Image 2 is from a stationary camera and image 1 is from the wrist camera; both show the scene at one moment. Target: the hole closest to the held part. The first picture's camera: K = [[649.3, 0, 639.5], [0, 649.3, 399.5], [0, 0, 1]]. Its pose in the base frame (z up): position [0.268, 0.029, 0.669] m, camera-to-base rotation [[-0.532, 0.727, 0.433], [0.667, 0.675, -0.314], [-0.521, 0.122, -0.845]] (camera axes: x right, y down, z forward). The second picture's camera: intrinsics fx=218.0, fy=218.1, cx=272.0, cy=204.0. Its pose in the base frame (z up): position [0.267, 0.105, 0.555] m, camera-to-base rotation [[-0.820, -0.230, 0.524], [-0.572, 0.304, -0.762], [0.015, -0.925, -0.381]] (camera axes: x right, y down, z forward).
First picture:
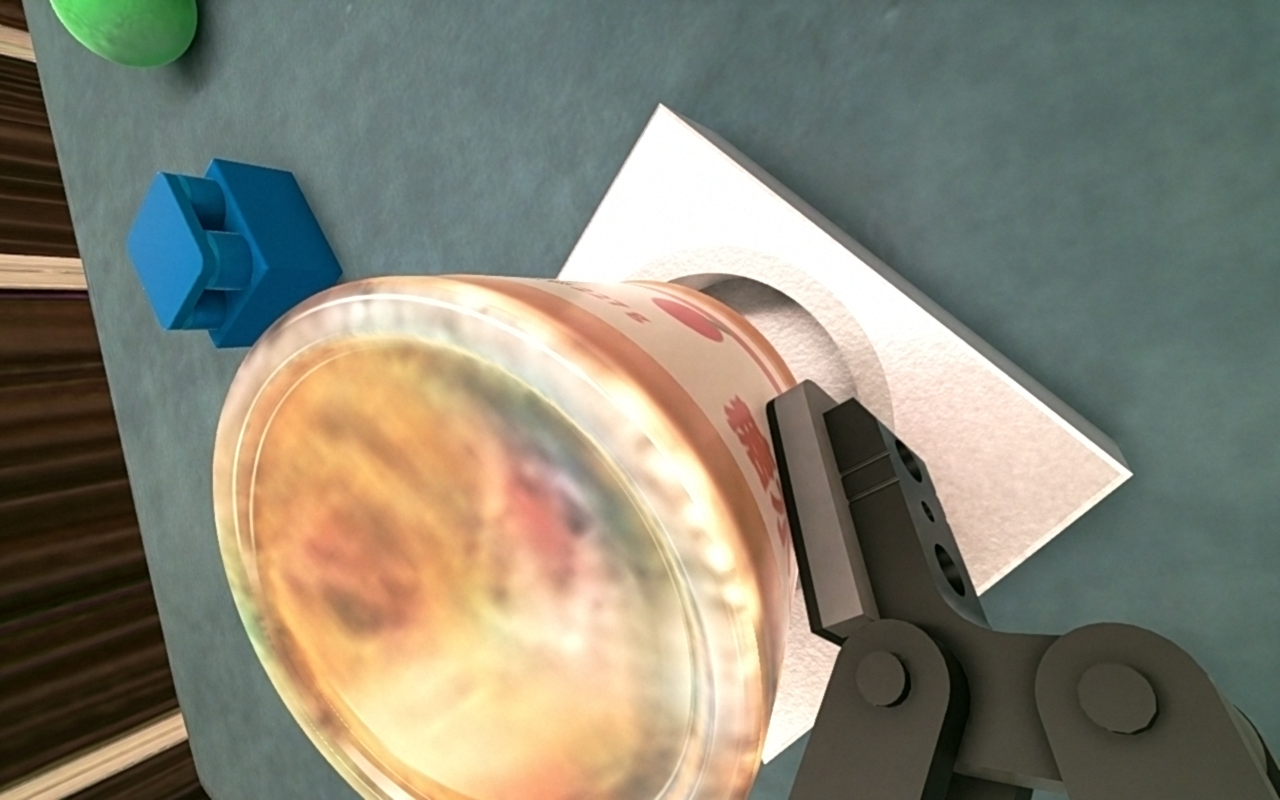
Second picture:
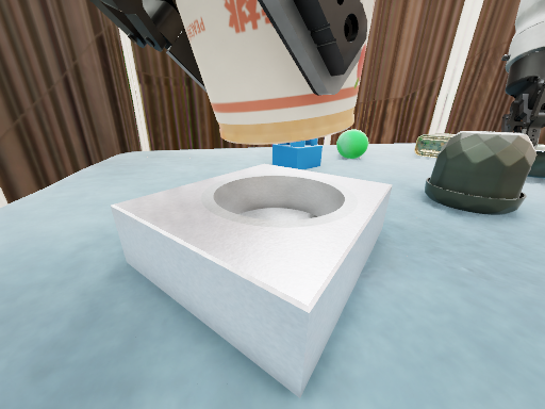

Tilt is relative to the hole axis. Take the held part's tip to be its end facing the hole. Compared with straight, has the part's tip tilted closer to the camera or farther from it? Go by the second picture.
Farther from the camera.
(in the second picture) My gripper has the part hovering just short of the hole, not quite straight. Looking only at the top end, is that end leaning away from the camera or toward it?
Toward the camera.
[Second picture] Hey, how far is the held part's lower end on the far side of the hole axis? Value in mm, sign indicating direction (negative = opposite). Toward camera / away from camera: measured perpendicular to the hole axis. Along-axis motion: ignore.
-4.9
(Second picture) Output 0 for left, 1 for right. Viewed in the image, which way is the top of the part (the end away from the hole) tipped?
0
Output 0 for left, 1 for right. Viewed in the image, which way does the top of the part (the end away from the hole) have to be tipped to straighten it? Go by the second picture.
1
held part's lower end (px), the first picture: (648, 448)
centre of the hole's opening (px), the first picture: (706, 427)
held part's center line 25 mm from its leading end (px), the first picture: (593, 491)
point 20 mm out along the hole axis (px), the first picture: (672, 439)
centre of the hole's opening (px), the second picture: (278, 191)
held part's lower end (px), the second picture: (285, 127)
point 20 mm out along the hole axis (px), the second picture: (279, 161)
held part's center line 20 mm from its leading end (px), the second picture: (282, 88)
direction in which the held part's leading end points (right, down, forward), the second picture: [0.11, 0.87, 0.48]
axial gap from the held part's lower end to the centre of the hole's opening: 40.8 mm
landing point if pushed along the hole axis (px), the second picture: (283, 194)
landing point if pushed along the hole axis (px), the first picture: (724, 420)
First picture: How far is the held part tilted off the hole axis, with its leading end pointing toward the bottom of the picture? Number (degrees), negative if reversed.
-10
